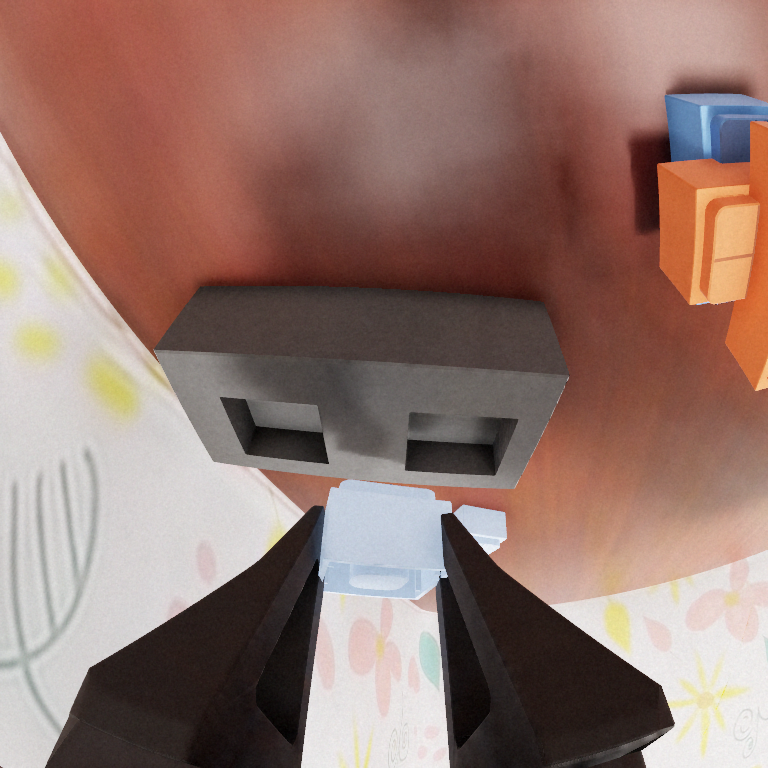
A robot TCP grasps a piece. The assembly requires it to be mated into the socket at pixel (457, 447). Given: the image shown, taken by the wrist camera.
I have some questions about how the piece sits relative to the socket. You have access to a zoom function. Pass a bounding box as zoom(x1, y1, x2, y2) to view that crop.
zoom(210, 210, 670, 670)
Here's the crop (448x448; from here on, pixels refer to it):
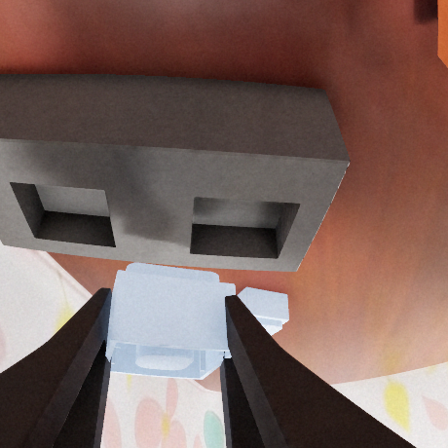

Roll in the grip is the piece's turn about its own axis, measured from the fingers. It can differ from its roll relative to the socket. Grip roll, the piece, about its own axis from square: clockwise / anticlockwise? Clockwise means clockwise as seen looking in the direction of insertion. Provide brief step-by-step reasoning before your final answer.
Across its leading end, its midline runs from (122, 281) to (207, 292)
Square in the fingers, that would run from (122, 286) to (209, 287)
So it's rolled about 13° clockwise
Final answer: clockwise

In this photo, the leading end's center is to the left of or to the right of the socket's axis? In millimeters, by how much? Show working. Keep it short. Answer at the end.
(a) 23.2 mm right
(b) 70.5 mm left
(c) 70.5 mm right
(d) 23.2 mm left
Leading end at (165, 287), socket at (240, 231)
Gap along the axis ≈ 25.0 mm
Pushed straight in, it lands at (173, 221)
Its miss has a component of 68.1 px to the left
Scale that way ≈ 2.93 px/mm
Offset = 68.1 / 2.93 = 23.2 mm
Final answer: d

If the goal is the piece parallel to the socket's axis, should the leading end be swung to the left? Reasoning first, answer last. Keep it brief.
Leading end at (165, 287)
20 mm back along its center line: (164, 350)
If it were straight, that would be at (158, 350)
The difference has a component of 5.7 px to the right
At about 3.62 px/mm, that's 5.7 / 3.62 = 1.6 mm
Its tail end leans asin(1.6 / 20) = 5° that way, so its leading end points to the left
Final answer: no

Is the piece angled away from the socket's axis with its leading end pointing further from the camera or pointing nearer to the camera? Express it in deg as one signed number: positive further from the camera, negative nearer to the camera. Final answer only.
1

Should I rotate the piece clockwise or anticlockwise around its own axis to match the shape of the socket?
anticlockwise

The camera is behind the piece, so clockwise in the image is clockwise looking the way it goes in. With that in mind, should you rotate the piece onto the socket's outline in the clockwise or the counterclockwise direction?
Rotate it in the counterclockwise direction.

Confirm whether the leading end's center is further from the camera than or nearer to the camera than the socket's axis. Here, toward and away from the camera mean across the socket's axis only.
nearer

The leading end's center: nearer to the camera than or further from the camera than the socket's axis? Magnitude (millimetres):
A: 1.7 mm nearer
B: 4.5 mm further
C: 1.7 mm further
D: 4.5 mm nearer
D

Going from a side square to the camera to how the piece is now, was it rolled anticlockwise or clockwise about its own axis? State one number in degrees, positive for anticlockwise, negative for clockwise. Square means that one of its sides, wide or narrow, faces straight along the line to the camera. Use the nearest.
-12
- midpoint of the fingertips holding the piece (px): (166, 305)
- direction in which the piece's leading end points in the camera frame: [0.02, -0.71, 0.71]
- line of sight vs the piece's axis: 63 degrees
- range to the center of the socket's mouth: 13.4 cm
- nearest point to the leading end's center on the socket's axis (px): (241, 297)
